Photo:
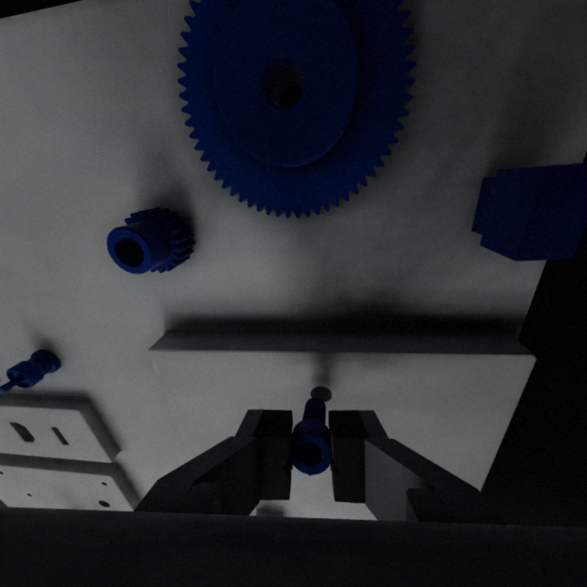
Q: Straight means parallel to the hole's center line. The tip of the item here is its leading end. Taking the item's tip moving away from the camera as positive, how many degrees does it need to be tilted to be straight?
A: -23.2°
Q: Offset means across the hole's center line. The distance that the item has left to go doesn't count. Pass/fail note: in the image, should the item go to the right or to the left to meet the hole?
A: To the right
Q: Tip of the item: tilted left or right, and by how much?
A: Right by 1.6°
